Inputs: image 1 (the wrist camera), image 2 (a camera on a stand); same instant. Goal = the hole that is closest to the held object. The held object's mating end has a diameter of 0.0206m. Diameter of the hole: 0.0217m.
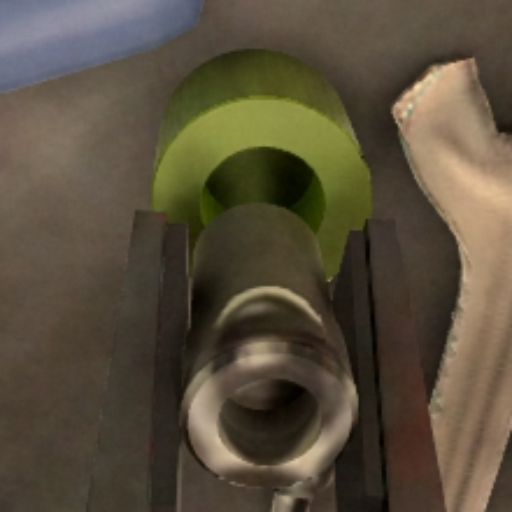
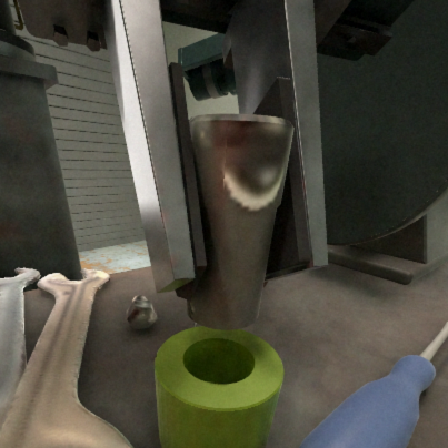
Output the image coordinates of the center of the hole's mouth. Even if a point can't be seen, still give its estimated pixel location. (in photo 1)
(263, 206)

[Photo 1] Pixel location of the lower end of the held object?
(257, 261)

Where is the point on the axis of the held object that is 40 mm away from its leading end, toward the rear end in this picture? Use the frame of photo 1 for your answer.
(271, 402)

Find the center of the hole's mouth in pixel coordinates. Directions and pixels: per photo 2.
(218, 358)

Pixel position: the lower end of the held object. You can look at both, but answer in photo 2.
(222, 310)

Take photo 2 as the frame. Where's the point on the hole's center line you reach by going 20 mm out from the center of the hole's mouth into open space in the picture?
(224, 299)

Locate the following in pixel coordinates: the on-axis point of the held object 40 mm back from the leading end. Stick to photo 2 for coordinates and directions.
(236, 144)

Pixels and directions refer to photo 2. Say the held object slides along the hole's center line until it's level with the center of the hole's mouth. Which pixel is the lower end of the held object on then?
(218, 350)

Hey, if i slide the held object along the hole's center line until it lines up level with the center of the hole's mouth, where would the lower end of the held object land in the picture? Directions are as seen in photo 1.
(253, 224)

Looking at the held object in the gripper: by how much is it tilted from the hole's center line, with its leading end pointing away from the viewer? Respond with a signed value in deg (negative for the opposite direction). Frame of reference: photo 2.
1

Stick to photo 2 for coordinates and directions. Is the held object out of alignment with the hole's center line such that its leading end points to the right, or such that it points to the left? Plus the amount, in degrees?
0 degrees

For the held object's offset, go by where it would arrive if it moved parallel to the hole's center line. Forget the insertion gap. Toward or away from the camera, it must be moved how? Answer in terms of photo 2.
Toward the camera

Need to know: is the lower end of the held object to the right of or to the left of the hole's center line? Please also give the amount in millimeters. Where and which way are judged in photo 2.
Left, 0.2 mm
